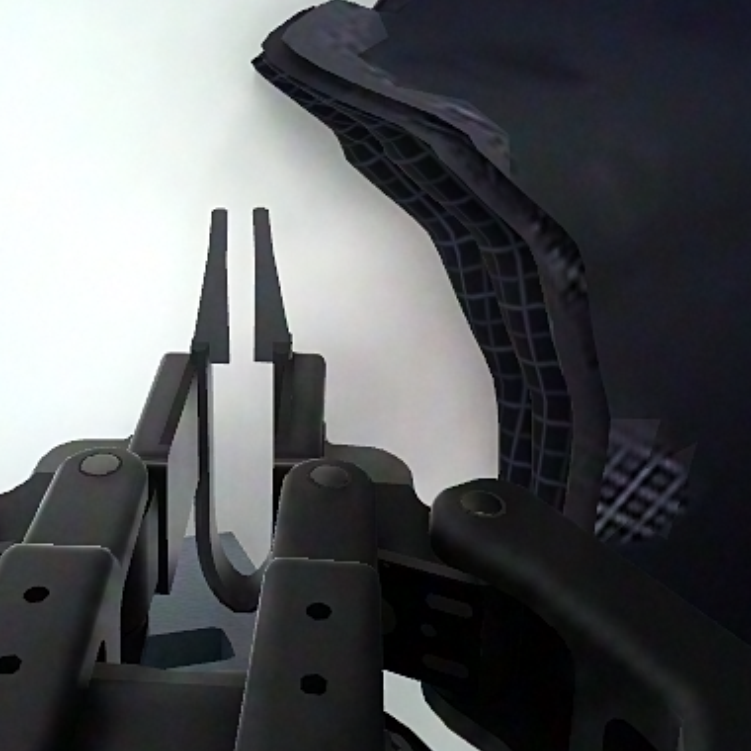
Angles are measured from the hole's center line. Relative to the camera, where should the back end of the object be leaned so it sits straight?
Away from the camera

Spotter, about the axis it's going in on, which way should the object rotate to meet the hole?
Counterclockwise

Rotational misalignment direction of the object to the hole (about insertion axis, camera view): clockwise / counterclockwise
clockwise

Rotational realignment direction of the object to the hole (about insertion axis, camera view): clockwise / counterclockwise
counterclockwise

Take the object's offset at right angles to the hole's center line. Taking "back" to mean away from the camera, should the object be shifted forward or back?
forward

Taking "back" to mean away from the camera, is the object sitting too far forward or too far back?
too far back

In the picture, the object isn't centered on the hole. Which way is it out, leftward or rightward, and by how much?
Rightward, 13.8 mm

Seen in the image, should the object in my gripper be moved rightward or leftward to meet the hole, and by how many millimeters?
Leftward, 13.8 mm
